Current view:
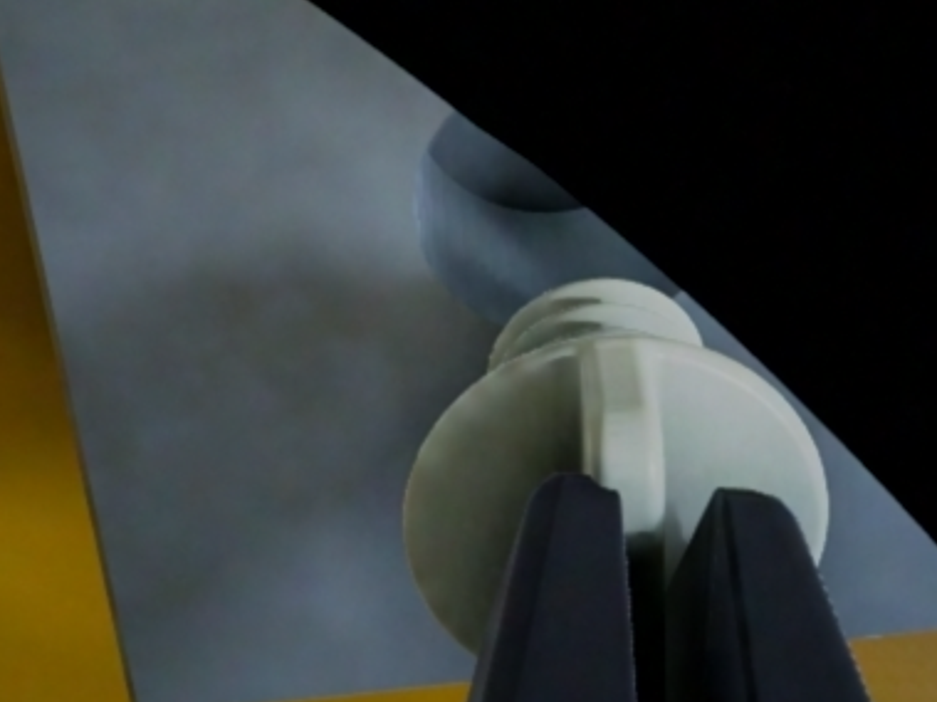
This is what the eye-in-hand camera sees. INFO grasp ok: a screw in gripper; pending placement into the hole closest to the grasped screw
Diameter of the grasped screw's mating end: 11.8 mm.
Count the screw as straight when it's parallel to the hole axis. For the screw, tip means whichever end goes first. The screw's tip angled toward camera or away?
away

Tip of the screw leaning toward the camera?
No

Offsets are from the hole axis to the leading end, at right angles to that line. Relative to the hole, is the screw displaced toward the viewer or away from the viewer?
Away from the viewer
